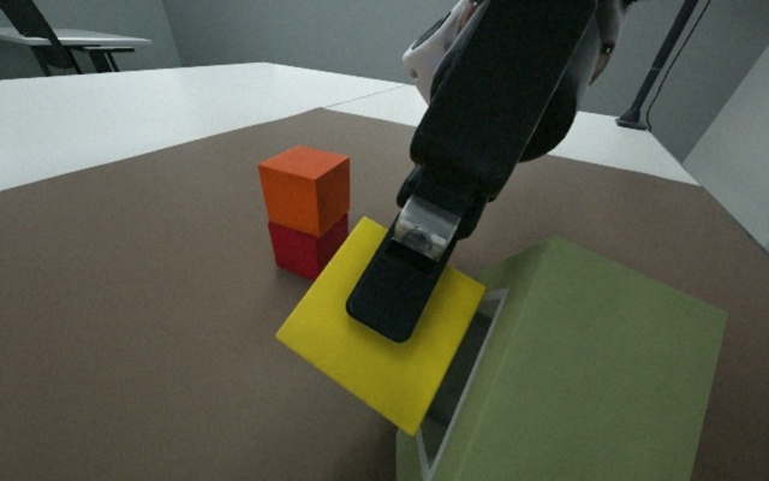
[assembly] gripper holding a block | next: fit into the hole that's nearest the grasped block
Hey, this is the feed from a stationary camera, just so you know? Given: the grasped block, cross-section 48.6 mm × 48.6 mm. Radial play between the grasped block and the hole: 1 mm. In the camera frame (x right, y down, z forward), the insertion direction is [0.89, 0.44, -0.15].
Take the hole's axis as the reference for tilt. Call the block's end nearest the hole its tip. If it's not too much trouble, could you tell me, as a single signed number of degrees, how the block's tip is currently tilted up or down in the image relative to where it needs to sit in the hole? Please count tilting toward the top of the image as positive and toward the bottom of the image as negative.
-5°
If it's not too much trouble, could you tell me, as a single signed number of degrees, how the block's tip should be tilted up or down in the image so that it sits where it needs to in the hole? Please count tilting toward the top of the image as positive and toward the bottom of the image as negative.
+5°
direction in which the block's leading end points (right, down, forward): [0.85, 0.50, -0.18]
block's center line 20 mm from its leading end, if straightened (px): (390, 330)
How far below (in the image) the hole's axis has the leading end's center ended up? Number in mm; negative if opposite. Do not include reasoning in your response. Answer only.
0
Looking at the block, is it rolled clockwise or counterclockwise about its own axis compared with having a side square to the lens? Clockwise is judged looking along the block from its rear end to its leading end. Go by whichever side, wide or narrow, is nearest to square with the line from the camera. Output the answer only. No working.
counterclockwise
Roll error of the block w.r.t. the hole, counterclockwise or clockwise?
counterclockwise
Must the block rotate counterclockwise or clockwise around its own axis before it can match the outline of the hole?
clockwise
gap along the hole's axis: 5 mm
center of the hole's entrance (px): (451, 364)
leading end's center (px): (438, 356)
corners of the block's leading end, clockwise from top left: (451, 310), (488, 287), (414, 439), (399, 408)
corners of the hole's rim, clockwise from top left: (463, 304), (501, 298), (429, 471), (416, 409)
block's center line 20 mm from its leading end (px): (392, 326)
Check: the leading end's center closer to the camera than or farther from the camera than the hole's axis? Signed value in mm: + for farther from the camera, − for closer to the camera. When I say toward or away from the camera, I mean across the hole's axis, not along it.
1
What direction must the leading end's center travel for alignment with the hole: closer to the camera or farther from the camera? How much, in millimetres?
1 mm closer
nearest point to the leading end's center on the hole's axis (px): (438, 357)
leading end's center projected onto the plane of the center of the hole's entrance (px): (451, 363)
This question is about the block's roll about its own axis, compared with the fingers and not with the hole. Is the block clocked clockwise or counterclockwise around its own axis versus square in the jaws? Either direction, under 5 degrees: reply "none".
none
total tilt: 5 degrees
